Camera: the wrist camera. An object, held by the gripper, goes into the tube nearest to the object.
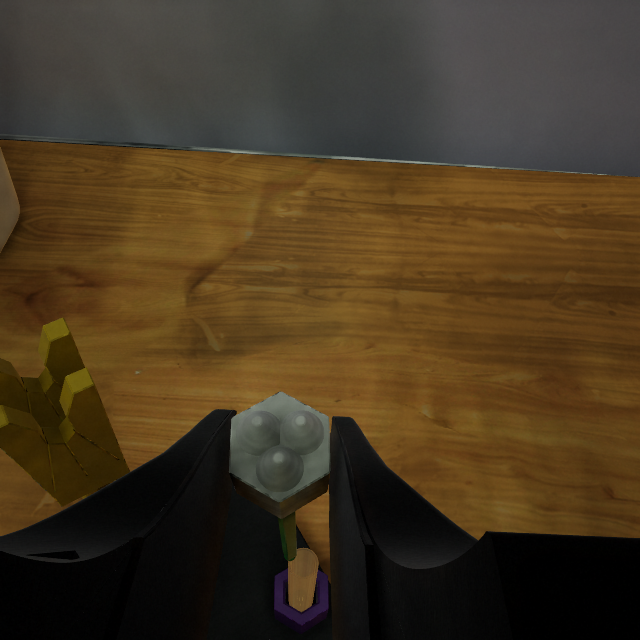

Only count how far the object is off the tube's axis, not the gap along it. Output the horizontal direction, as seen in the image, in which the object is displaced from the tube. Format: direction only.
left

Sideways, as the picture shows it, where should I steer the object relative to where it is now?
Further right

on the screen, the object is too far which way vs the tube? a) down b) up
a

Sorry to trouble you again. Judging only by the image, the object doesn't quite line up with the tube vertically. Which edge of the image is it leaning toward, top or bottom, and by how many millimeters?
Bottom, 3.2 mm

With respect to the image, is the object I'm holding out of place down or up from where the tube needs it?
down

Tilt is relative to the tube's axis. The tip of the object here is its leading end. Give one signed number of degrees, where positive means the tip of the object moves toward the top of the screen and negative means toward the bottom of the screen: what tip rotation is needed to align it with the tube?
-6.5

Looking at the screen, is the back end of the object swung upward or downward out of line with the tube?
downward
